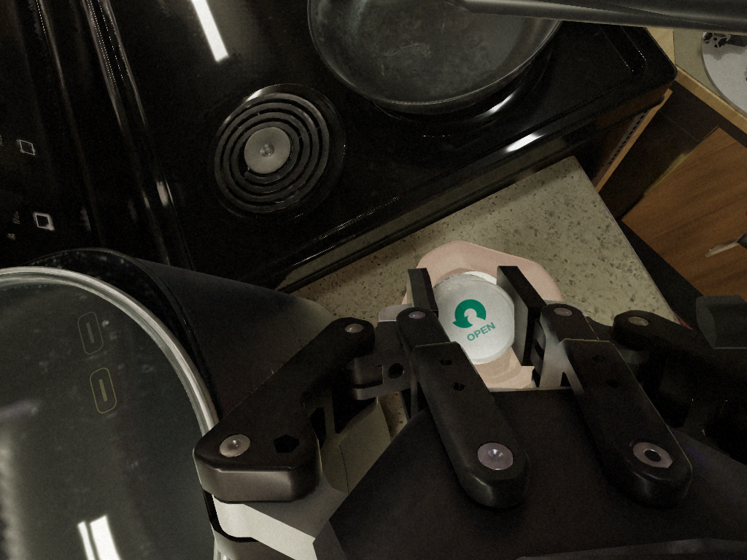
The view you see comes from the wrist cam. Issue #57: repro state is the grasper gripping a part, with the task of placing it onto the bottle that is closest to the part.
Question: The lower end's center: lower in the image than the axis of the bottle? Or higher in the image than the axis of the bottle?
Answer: Lower
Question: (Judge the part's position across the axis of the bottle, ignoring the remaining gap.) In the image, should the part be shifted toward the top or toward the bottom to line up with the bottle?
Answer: Toward the top
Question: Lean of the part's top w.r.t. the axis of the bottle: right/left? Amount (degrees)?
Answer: 11 degrees right
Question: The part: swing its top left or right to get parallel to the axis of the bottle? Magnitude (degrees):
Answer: 11 degrees left
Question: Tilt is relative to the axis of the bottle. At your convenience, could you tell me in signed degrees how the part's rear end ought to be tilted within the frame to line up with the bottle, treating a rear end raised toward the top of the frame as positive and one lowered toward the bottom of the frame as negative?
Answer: +16°
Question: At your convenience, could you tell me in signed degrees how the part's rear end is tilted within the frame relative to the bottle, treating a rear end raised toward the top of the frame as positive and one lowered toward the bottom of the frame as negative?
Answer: -16°
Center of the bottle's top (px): (472, 302)
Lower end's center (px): (462, 313)
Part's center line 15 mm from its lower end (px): (470, 320)
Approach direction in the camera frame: [0.24, 0.17, 0.96]
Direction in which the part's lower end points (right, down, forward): [0.03, -0.10, 0.99]
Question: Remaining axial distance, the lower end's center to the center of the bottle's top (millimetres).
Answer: Unclear from nearly end-on: about 6 to 25 mm. A side view would help.
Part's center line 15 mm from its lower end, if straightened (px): (461, 309)
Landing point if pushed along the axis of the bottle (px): (463, 315)
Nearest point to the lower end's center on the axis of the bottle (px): (472, 299)
